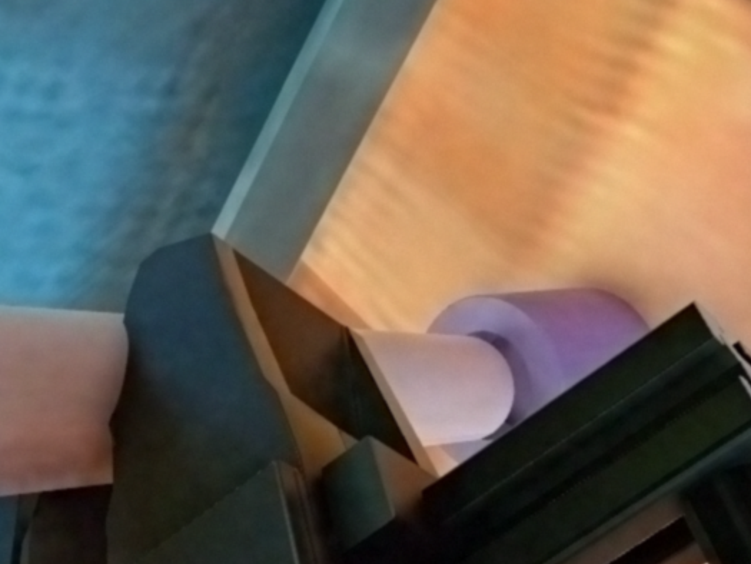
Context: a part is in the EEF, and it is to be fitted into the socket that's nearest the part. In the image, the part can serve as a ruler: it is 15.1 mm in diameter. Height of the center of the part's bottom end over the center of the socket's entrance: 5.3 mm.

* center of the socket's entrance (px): (485, 385)
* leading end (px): (466, 387)
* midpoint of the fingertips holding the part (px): (136, 336)
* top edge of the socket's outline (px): (474, 331)
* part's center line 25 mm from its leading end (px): (396, 389)
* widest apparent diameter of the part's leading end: 105 px
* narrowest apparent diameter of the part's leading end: 94 px
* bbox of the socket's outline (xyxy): [441, 330, 530, 440]
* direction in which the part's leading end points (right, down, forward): [0.48, 0.19, 0.86]
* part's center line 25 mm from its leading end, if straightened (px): (359, 405)
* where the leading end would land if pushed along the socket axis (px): (486, 384)
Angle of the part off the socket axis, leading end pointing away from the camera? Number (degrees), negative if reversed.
14
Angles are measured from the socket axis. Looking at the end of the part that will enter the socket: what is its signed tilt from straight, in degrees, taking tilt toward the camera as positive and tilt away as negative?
-14°
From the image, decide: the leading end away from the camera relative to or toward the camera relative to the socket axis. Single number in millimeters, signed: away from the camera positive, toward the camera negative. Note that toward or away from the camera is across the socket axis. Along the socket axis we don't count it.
-0.3
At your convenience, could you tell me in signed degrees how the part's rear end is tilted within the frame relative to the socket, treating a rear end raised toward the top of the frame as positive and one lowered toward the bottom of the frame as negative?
+3°
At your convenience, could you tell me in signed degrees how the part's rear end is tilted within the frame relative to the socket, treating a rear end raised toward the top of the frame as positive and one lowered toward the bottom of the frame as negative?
+3°
